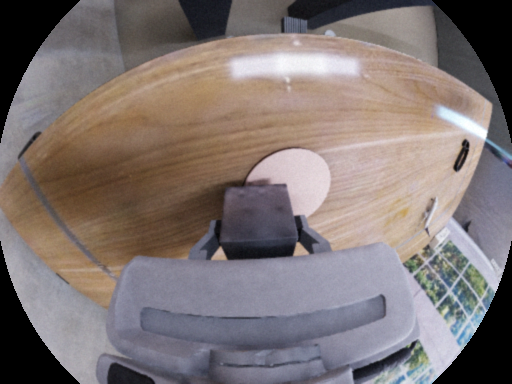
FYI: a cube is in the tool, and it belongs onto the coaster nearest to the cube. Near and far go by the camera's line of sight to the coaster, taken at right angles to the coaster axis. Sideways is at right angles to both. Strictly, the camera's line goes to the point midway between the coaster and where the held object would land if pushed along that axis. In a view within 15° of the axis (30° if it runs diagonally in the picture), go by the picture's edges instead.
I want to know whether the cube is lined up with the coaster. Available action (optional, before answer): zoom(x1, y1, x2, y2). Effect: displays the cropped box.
zoom(130, 70, 440, 380)
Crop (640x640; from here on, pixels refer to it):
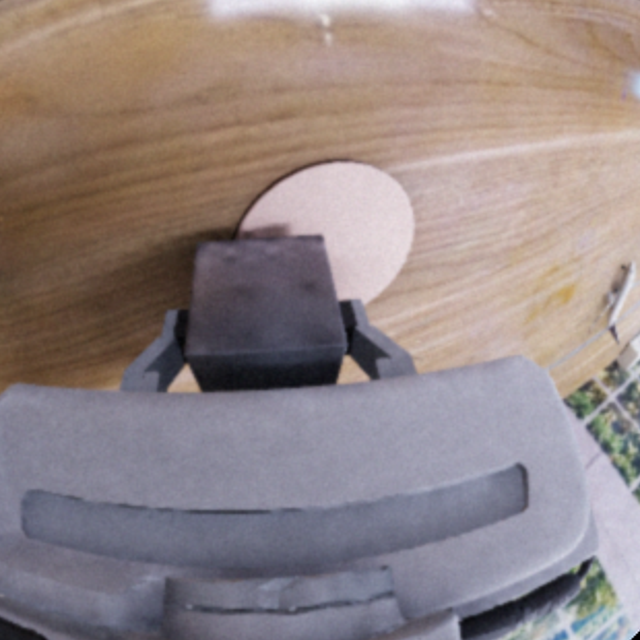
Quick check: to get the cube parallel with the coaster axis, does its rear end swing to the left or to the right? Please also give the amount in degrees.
right, 12 degrees
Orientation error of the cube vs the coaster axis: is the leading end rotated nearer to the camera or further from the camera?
nearer
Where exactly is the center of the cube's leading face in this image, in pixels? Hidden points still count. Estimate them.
(262, 280)
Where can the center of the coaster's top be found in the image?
(329, 255)
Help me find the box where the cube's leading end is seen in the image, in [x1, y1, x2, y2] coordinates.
[195, 232, 323, 318]
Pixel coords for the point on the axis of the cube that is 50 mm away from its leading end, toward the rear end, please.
(268, 379)
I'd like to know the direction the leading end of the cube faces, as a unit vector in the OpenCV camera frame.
[-0.04, -0.70, 0.71]
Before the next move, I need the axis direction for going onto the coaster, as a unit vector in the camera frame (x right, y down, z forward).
[-0.20, -0.57, 0.80]
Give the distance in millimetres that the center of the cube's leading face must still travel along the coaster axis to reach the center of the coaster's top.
8.4 mm
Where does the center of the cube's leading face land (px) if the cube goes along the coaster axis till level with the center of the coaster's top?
(259, 269)
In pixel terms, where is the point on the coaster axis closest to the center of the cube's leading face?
(335, 265)
